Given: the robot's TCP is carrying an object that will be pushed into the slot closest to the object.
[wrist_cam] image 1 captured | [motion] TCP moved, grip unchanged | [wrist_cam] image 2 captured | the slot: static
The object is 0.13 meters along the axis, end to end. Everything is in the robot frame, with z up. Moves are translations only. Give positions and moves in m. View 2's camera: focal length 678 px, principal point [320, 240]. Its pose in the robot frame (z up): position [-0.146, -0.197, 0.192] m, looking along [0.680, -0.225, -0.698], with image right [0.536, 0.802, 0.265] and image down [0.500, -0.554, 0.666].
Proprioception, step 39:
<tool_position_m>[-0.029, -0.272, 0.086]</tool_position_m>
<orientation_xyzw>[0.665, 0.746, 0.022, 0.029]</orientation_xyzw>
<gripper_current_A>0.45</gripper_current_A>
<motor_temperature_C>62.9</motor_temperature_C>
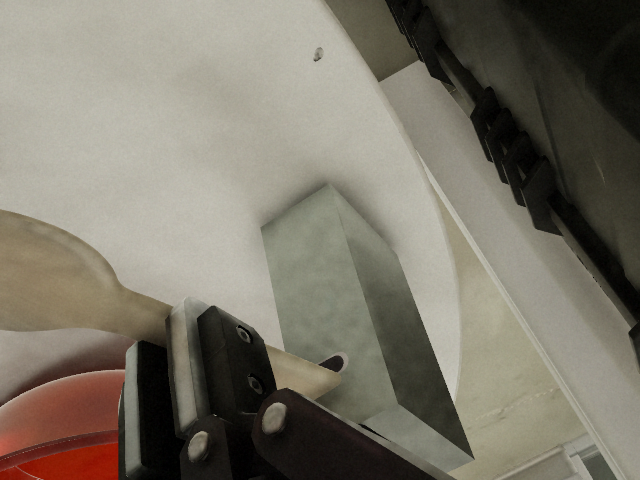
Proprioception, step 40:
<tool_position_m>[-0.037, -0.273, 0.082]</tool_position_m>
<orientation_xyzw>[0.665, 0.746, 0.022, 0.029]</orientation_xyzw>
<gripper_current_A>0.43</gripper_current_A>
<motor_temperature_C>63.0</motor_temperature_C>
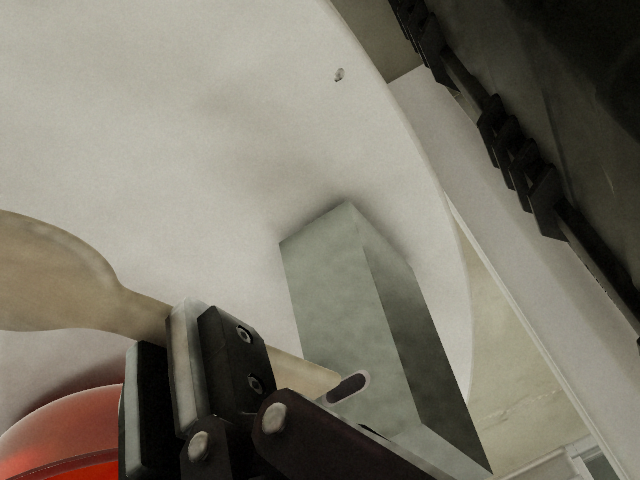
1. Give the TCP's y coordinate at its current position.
-0.273
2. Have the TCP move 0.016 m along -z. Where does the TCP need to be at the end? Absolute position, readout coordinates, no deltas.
[-0.037, -0.273, 0.066]
